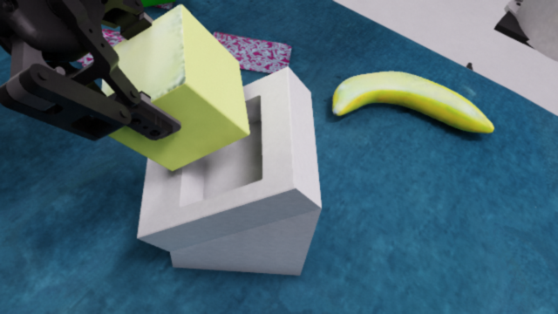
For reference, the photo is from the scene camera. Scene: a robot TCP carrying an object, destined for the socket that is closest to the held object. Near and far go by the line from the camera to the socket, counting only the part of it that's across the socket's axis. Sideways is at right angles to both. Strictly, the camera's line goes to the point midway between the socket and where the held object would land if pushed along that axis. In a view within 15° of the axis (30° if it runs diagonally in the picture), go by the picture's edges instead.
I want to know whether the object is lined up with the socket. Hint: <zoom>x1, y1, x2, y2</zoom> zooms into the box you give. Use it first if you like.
<zoom>70, 0, 320, 250</zoom>
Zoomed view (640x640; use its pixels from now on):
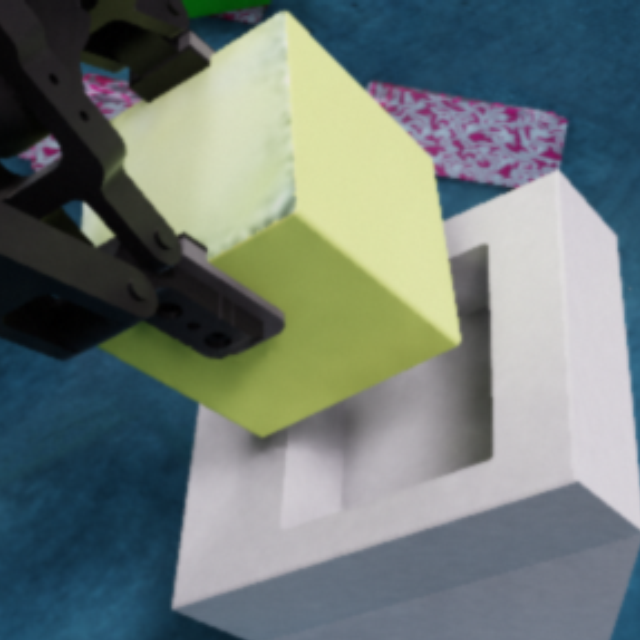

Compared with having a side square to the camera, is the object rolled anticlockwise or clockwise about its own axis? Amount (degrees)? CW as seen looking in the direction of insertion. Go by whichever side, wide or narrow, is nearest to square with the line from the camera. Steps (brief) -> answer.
Across its leading end, its midline runs from [258, 343] to [448, 246]
Square to the camera, that would run from [277, 390] to [422, 203]
So it's rolled about 36° clockwise
Answer: Clockwise, 36 degrees

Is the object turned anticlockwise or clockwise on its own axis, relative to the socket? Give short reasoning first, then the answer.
Across its leading end, its midline runs from [258, 343] to [448, 246]
Matched to the socket, that would run from [258, 333] to [449, 256]
So it's rolled about 6° anticlockwise
Answer: Anticlockwise

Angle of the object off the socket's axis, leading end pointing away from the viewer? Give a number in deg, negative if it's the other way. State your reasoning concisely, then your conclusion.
Leading end at [350, 296]
50 mm back along its center line: [234, 208]
If it were straight, that would be at [231, 202]
The difference has a component of 6.0 px toward the viewer
At about 1.99 px/mm, that's 6.0 / 1.99 = 3.0 mm
Its rear end leans asin(3.0 / 50) = 3° that way, so its leading end points away from the viewer
Answer: 3

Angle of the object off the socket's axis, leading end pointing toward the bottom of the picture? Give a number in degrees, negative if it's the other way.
-1

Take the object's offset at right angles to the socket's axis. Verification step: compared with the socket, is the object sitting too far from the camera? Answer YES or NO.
YES

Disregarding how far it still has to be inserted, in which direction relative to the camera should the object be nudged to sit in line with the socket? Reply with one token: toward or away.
toward

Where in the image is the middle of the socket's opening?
[385, 384]

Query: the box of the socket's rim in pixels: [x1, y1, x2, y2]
[279, 241, 493, 531]

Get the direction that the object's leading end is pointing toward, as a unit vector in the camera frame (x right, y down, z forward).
[0.49, 0.40, 0.77]

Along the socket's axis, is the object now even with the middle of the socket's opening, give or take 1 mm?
No

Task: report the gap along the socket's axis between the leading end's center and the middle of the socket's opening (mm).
8.7 mm

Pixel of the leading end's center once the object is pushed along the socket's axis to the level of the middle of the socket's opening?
[368, 310]
